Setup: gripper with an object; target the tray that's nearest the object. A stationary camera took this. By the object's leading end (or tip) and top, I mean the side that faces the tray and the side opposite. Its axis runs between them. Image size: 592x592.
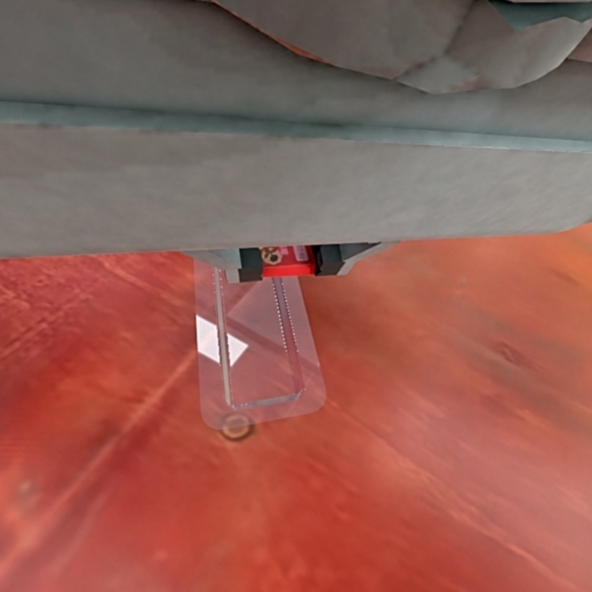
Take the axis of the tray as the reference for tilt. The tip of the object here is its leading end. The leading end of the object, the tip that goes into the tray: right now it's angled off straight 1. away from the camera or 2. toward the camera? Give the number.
1
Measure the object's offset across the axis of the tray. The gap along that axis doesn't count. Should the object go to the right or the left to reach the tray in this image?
The left
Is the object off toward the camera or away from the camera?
away from the camera
